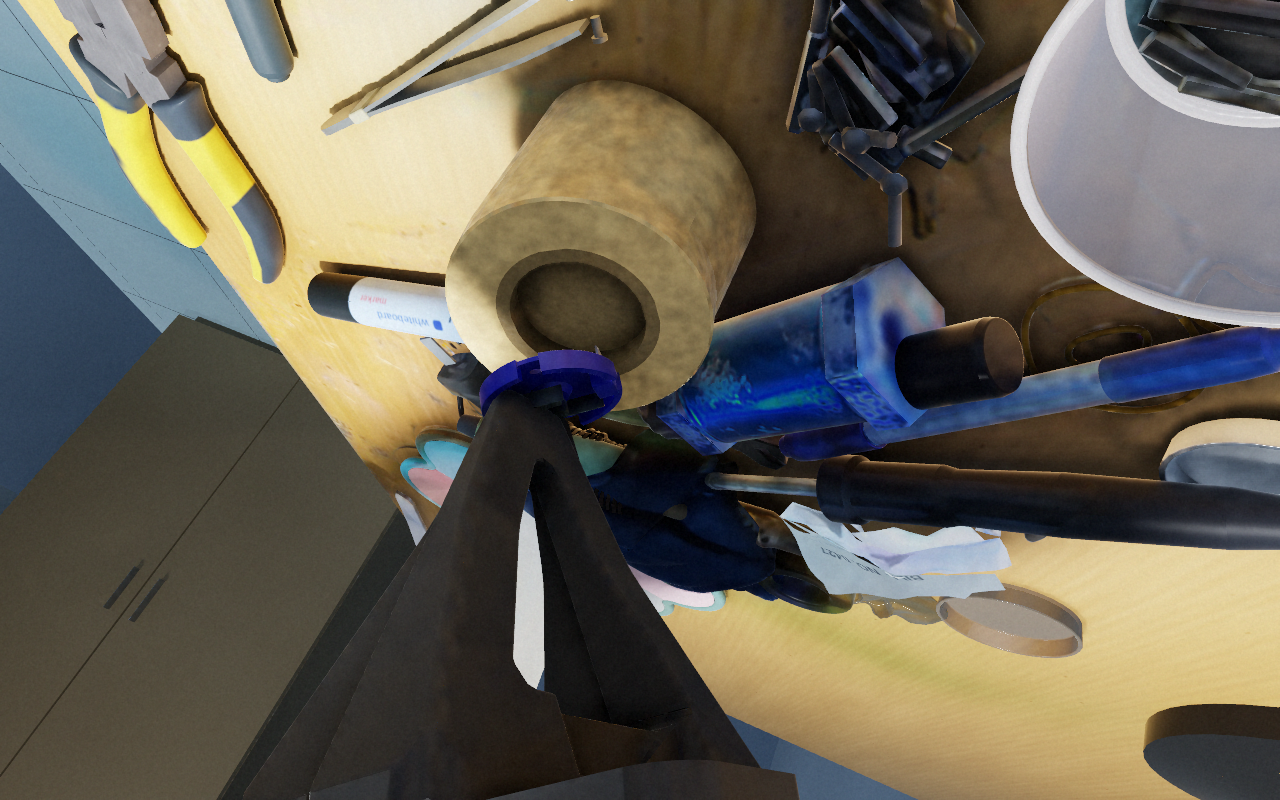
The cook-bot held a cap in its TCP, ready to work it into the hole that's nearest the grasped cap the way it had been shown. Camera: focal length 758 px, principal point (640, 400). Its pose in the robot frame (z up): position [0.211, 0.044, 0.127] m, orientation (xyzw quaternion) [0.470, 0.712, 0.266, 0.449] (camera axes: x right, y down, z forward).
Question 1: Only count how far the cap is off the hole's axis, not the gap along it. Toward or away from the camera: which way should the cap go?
Away from the camera

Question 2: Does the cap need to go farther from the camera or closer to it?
Farther from the camera, by 2 mm.

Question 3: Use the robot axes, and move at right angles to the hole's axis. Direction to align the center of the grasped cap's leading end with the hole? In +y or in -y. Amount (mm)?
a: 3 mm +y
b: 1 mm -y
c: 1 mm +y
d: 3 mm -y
a
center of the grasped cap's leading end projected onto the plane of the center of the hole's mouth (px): (564, 309)
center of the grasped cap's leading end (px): (546, 364)
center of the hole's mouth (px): (577, 319)
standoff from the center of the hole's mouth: 17 mm

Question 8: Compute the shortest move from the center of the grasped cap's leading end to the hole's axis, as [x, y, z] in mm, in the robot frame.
[1.8, 3.1, -0.1]

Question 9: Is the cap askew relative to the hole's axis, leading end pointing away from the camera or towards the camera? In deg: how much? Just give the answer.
12° towards

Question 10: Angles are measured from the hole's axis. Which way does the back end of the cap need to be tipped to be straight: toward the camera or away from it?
The back end needs to be tipped toward the camera.
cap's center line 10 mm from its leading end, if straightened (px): (534, 400)

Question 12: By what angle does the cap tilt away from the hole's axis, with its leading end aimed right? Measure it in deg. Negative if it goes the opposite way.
-24
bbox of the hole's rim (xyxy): [509, 261, 645, 369]

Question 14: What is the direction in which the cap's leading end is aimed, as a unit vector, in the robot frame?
[0.03, -0.57, -0.82]

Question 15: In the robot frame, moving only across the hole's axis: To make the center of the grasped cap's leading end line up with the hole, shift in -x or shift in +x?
+x

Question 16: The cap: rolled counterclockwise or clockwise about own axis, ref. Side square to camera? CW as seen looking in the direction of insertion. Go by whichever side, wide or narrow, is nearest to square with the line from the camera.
counterclockwise
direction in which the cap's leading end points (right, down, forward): [-0.21, -0.88, 0.43]
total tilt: 27°
